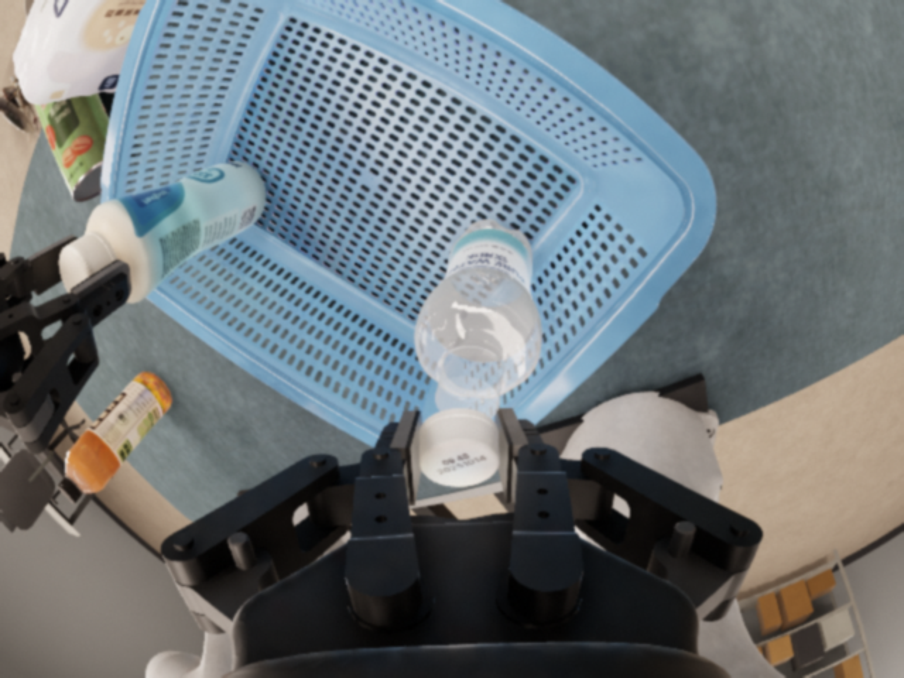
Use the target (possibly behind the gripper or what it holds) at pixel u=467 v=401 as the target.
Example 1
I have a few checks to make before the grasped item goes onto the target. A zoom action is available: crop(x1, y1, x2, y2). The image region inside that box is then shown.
crop(390, 350, 550, 510)
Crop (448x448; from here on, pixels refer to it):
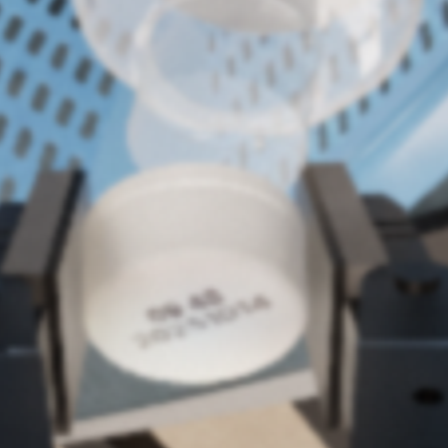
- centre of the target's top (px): (216, 144)
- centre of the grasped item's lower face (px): (193, 238)
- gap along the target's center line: 0.82 cm
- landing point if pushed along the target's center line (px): (200, 197)
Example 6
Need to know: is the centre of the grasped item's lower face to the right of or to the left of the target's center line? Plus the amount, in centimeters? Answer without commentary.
left, 0.08 cm
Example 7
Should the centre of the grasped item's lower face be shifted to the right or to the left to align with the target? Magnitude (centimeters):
right, 0.08 cm
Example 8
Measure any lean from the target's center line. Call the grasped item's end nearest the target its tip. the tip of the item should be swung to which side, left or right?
right
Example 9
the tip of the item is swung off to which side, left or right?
left
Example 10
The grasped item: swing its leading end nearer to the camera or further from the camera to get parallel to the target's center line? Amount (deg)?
further, 2°
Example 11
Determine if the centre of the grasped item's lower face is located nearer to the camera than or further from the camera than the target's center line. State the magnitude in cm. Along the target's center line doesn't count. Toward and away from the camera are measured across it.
further, 1.06 cm
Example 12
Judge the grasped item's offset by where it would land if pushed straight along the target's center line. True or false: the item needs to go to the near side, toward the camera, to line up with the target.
True
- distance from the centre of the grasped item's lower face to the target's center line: 1.06 cm
